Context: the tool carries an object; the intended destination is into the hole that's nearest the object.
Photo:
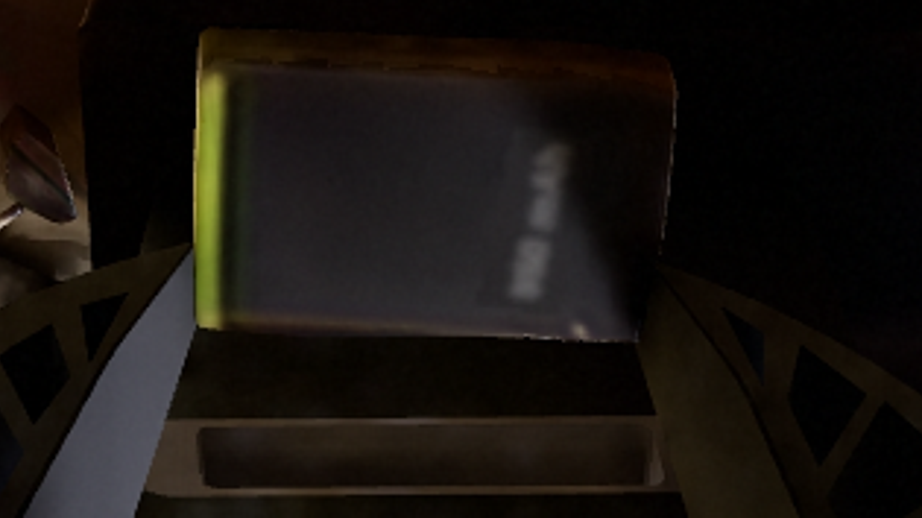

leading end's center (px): [424, 329]
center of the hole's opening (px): [426, 455]
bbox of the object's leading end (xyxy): [224, 315, 642, 346]
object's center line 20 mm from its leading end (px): [425, 188]
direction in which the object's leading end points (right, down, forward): [-0.01, 0.93, 0.37]
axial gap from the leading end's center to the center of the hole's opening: 22.0 mm
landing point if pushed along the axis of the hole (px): [425, 453]
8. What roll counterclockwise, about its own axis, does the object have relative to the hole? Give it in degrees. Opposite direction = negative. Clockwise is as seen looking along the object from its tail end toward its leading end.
-1
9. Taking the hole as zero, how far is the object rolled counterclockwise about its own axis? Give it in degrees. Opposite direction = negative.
-1
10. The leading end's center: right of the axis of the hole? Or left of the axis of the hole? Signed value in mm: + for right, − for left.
-0.1
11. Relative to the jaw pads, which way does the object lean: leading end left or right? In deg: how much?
3° right
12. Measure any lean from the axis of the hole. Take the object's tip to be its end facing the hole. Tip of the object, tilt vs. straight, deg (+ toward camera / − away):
8°
